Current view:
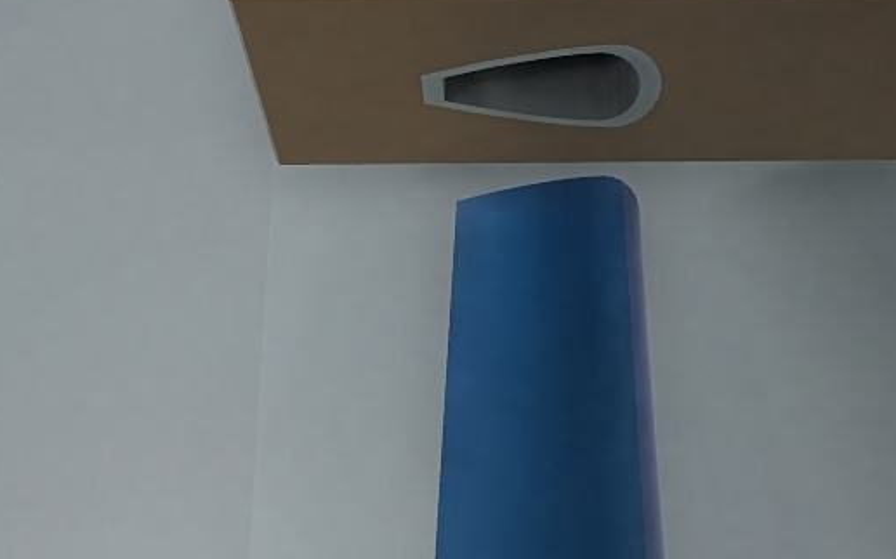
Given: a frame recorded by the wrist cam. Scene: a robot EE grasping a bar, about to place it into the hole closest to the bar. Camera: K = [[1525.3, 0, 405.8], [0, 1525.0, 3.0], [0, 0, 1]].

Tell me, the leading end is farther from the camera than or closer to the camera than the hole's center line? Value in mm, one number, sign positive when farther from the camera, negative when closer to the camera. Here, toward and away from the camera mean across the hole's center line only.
-2
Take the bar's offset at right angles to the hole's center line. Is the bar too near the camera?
Yes
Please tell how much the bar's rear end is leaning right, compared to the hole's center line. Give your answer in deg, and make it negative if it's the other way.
-1
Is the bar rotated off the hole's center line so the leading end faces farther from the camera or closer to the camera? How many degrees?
farther, 17°
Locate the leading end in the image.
(548, 214)
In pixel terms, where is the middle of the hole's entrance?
(541, 88)
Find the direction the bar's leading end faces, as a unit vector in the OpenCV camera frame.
[0.07, -0.60, 0.80]
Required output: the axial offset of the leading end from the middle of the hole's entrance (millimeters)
12 mm
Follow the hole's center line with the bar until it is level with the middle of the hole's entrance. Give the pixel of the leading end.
(545, 76)
